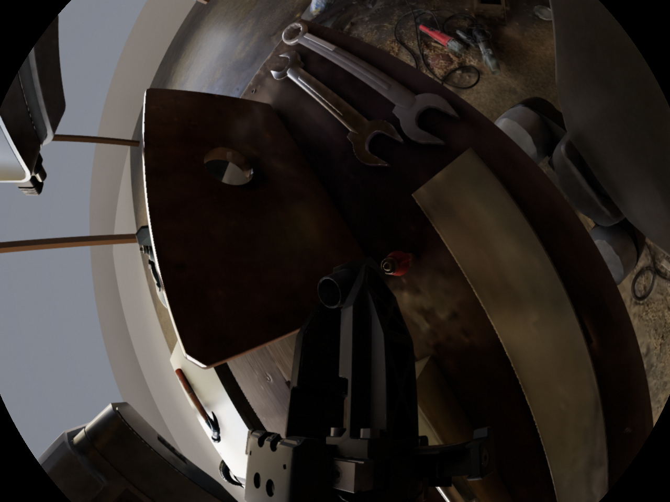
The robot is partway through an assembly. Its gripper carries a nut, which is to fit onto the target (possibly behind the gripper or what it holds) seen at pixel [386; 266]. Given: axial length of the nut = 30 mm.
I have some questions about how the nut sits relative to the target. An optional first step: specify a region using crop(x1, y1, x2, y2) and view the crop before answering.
crop(300, 230, 400, 330)
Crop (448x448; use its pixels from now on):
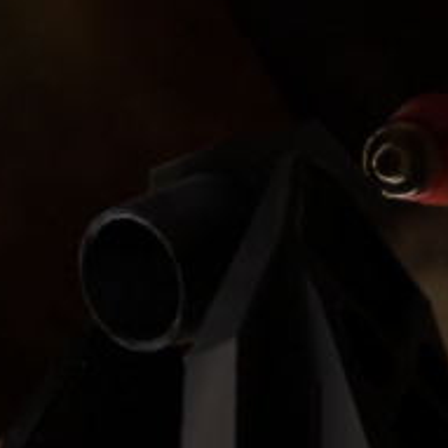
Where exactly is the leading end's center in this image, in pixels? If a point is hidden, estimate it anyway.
[302, 221]
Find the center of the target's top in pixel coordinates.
[386, 164]
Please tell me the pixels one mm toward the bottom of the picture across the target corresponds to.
6.9
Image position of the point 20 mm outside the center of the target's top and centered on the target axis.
[326, 183]
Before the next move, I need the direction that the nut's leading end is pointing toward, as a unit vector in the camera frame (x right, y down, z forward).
[0.66, -0.11, 0.74]
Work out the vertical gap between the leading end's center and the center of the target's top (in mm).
33.4 mm
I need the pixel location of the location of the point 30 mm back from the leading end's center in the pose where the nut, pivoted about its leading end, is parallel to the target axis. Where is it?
[158, 270]
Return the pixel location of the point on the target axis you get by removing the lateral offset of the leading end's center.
[277, 198]
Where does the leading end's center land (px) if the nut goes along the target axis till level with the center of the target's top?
[407, 183]
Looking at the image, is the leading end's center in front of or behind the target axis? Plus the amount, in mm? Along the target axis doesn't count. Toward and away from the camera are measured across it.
in front, 2.3 mm
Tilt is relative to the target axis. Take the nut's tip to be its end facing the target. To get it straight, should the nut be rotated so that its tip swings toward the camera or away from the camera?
Away from the camera
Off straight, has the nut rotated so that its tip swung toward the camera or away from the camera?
Toward the camera
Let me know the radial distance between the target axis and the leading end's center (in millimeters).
4.2 mm
